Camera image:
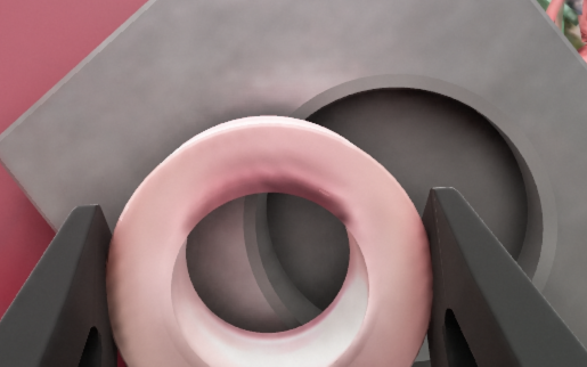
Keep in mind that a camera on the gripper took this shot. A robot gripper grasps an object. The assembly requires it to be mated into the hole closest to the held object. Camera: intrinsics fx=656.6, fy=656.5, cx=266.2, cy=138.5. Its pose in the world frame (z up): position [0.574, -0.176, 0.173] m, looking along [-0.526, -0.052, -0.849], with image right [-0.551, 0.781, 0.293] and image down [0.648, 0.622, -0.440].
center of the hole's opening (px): (394, 228)
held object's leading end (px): (267, 253)
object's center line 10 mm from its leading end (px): (269, 271)
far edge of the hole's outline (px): (359, 356)
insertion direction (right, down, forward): [0.17, -0.13, 0.98]
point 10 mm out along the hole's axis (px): (395, 246)
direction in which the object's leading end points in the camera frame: [-0.01, -0.09, 1.00]
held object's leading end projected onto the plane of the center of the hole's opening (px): (273, 243)
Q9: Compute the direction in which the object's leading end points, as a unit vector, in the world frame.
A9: [-0.58, -0.12, -0.81]
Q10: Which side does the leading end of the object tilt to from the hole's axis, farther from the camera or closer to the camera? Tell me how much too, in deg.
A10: 5 degrees farther
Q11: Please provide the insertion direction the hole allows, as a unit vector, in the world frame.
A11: [-0.69, 0.00, -0.72]
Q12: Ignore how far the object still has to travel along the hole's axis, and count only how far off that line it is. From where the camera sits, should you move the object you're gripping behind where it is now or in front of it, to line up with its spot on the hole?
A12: In front
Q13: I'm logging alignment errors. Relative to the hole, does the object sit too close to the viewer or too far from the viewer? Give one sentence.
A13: It sits too far from the viewer.
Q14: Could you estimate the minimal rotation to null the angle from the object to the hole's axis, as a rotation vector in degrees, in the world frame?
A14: [5, 8, -5]
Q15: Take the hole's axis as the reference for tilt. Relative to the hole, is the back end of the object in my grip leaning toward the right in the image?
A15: Yes
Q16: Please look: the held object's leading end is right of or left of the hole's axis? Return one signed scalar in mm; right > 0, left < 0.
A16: -18.6
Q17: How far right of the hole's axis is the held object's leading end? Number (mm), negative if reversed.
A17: -18.6
